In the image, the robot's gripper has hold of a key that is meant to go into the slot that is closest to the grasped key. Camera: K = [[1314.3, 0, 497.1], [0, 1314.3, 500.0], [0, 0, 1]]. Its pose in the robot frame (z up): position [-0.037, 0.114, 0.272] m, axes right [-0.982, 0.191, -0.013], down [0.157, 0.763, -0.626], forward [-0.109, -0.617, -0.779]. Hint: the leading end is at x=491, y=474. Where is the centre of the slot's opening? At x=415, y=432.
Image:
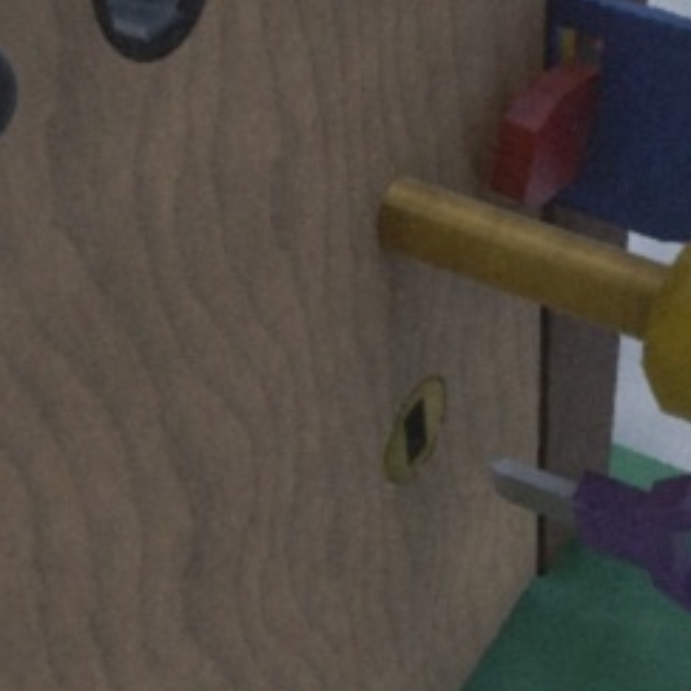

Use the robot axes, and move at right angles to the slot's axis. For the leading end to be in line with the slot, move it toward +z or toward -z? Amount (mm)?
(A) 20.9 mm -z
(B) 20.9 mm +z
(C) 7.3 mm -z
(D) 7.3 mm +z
C
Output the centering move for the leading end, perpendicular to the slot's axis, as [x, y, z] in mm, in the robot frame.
[-4.4, -5.5, -7.3]
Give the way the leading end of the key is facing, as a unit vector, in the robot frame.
[0.77, -0.64, -0.06]
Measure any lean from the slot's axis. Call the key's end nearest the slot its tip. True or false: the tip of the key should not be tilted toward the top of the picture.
False
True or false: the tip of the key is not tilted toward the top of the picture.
True
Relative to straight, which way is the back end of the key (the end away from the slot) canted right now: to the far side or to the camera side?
Camera side
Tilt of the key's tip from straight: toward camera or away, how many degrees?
Away, 3°
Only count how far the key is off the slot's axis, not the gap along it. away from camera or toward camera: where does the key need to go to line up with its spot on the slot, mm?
away from camera, 10.1 mm
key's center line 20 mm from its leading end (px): x=613, y=519
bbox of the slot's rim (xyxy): [406, 399, 424, 461]
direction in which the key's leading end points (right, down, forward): [-0.88, -0.33, 0.35]
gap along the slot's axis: 17.8 mm
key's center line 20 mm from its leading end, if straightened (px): x=613, y=525
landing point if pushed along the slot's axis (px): x=389, y=431
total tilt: 4 deg
